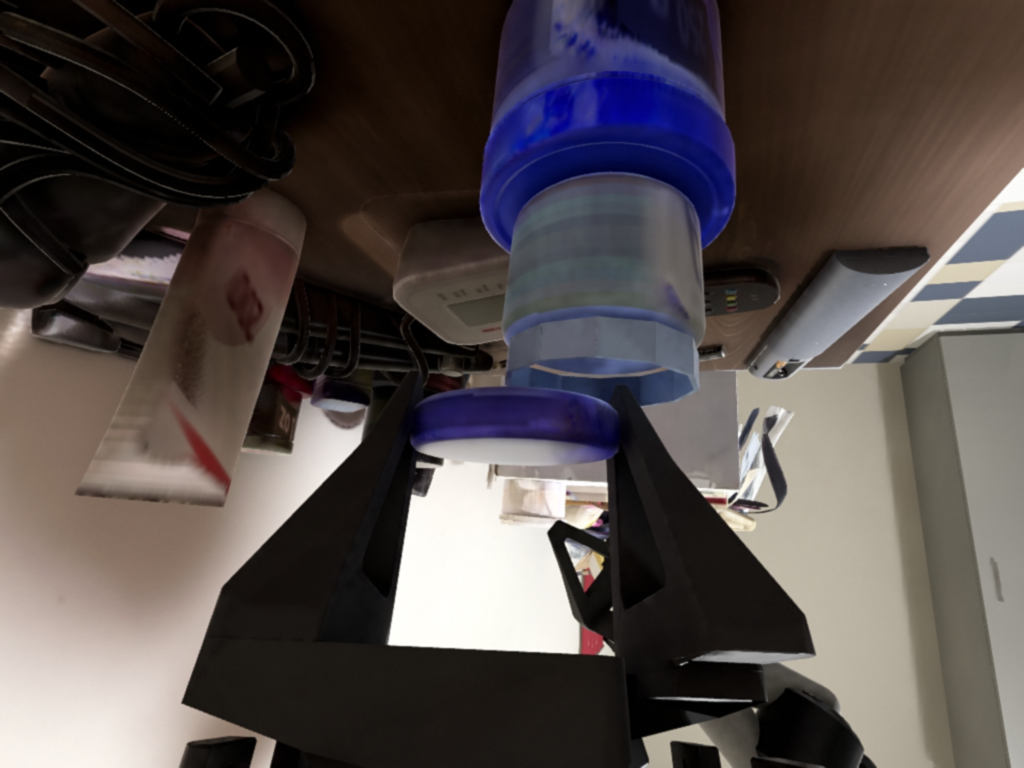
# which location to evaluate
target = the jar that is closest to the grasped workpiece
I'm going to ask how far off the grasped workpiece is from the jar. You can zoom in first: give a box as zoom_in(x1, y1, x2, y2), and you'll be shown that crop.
zoom_in(260, 180, 770, 690)
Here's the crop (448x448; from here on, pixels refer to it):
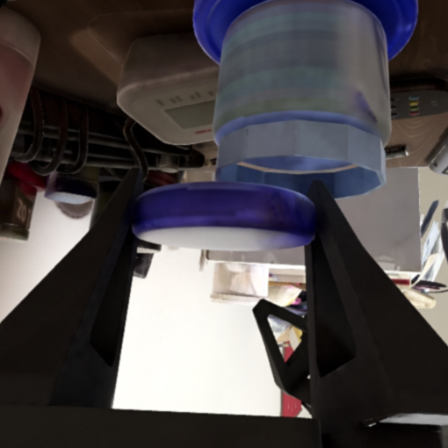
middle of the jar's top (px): (296,182)
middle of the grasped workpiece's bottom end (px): (226,202)
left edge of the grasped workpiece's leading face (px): (142,199)
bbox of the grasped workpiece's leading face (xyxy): [139, 178, 314, 219]
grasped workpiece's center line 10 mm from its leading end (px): (225,231)
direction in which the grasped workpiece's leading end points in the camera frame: [0.05, -0.96, 0.28]
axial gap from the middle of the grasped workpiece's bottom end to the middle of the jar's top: 6.6 mm
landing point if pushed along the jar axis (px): (227,183)

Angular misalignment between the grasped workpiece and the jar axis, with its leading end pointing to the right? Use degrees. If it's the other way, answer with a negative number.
-2

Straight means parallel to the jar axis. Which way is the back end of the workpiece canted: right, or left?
It's canted right.

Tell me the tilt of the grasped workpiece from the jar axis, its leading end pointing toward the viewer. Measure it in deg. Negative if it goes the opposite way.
-1

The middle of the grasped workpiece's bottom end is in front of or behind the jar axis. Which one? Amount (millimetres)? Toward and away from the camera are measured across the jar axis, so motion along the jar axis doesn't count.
behind, 6.9 mm

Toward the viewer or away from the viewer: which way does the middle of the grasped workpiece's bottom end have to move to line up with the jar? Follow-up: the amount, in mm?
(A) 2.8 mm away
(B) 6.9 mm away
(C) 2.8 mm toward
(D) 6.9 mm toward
D
